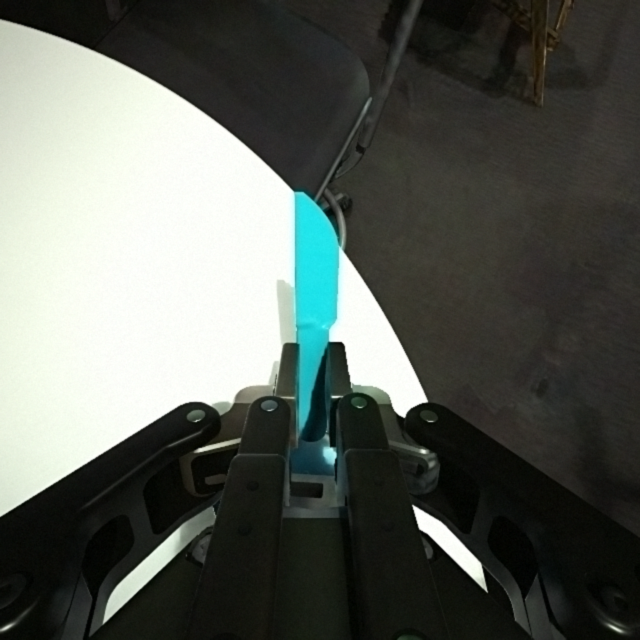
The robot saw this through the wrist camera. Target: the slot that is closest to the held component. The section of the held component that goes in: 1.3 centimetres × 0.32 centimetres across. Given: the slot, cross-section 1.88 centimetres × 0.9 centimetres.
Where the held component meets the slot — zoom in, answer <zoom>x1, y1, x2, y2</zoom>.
<zoom>200, 350, 390, 540</zoom>
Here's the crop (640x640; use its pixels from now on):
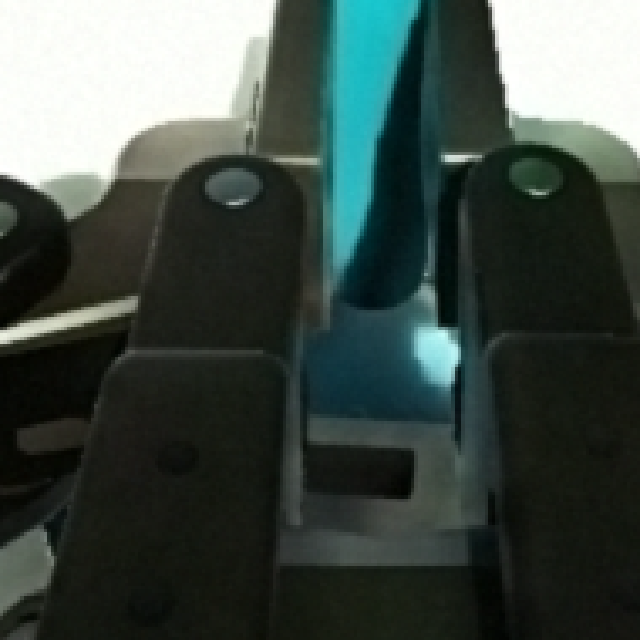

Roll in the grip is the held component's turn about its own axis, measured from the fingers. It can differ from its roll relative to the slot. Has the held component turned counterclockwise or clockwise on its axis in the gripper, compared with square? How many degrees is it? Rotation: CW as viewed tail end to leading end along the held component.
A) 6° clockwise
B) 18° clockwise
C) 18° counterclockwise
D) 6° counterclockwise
D

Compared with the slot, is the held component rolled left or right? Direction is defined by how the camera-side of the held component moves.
Right

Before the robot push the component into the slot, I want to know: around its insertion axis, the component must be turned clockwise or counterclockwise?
Clockwise

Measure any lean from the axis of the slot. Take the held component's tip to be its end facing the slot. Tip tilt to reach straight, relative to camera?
2° toward the camera.

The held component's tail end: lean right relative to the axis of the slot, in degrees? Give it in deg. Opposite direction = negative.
0
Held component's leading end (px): (376, 304)
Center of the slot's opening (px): (346, 469)
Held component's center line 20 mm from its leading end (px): (377, 175)
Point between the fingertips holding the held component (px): (385, 48)
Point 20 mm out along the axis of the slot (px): (346, 351)
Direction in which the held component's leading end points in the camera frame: [-0.01, 0.93, 0.36]
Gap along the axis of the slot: 27.1 mm
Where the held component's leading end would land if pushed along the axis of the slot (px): (376, 465)
